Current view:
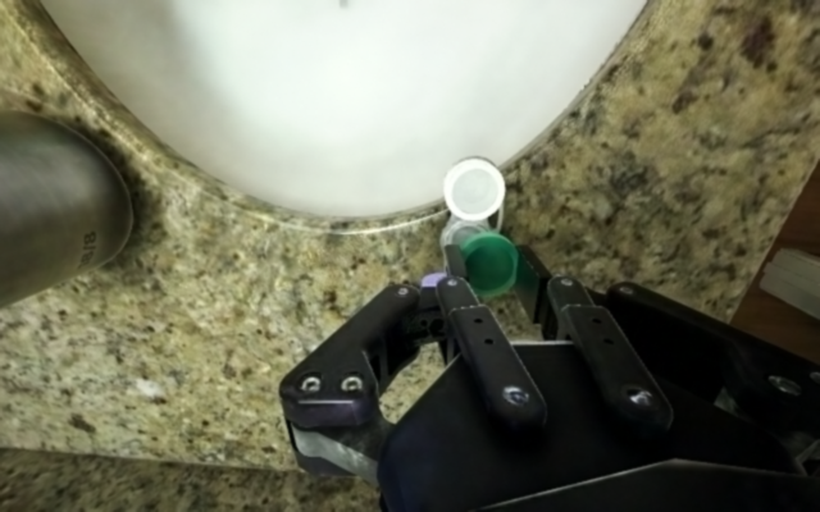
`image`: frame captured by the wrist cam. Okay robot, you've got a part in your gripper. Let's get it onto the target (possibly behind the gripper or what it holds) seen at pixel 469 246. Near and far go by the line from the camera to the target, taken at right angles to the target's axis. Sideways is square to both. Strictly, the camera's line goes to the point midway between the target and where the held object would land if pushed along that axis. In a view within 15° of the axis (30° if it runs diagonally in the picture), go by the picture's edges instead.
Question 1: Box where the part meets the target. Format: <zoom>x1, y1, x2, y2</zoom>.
<zoom>430, 180, 560, 310</zoom>
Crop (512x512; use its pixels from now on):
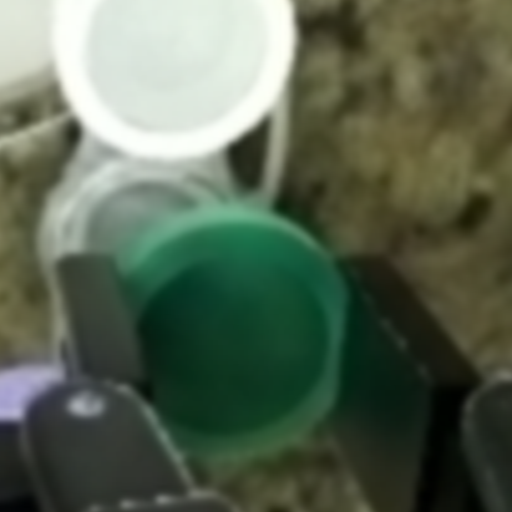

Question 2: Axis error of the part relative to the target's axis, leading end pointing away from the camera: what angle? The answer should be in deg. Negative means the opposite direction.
+2.4

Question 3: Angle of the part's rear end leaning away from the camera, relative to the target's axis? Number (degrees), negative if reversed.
-2.4

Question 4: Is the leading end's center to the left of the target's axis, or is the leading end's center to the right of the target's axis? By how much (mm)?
5 mm right

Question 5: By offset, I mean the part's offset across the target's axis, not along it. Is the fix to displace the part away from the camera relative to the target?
No

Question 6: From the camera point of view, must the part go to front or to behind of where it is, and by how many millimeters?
To front, 3 mm

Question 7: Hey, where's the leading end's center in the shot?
(216, 320)

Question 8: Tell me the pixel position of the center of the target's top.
(153, 260)

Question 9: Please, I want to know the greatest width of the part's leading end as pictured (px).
248

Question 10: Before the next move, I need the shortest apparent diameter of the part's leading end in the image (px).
222

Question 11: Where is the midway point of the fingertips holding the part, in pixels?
(217, 319)

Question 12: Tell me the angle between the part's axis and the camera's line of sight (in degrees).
24.1

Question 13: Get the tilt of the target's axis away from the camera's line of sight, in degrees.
23.1

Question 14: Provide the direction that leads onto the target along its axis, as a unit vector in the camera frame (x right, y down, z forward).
[0.03, -0.40, 0.92]

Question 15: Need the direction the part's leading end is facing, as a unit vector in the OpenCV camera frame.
[0.03, -0.35, 0.94]

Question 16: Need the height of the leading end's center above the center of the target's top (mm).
19
